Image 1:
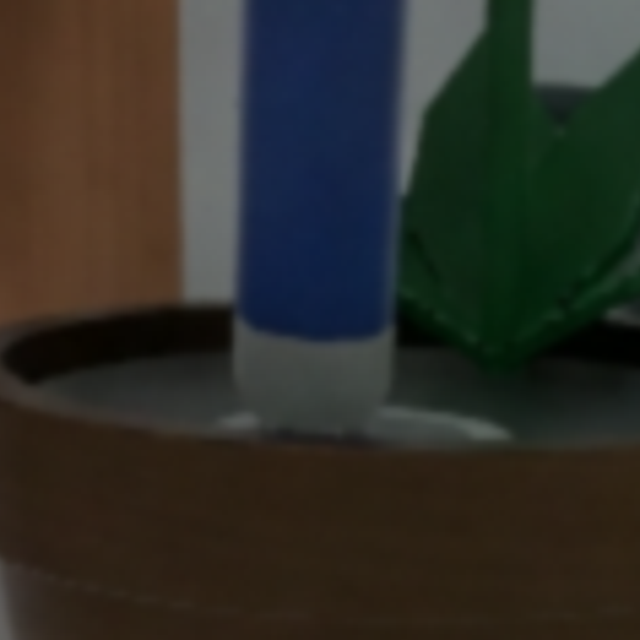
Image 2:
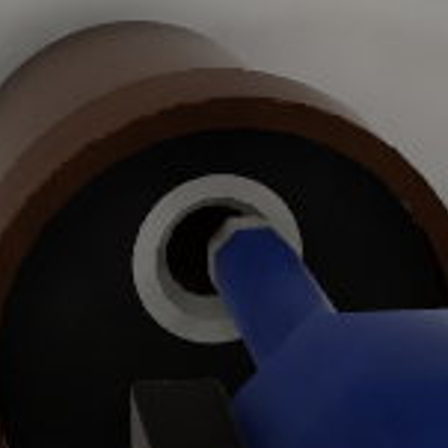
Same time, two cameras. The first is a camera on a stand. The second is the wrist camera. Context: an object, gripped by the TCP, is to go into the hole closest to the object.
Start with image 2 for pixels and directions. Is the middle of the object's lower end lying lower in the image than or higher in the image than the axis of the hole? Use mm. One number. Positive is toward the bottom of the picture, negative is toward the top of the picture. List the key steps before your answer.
Leading end at (243, 250), hole at (217, 258)
Gap along the axis ≈ 1.6 mm
Pushed straight in, it lands at (240, 245)
Its miss has a component of 12.6 px toward the top of the picture
Scale that way ≈ 7.65 px/mm
Offset = 12.6 / 7.65 = 1.6 mm
=> -1.6

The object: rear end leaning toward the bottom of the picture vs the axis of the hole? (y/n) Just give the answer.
No

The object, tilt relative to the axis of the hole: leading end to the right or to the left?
Right

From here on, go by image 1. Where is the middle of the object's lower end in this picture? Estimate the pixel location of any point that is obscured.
(311, 414)

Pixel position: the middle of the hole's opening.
(359, 436)

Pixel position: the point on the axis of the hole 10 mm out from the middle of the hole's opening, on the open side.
(359, 297)

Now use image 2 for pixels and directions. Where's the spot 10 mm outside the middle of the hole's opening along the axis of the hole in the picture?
(240, 294)

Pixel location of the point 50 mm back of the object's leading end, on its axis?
(343, 414)

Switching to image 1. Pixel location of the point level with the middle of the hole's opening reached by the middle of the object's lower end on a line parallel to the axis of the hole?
(311, 436)
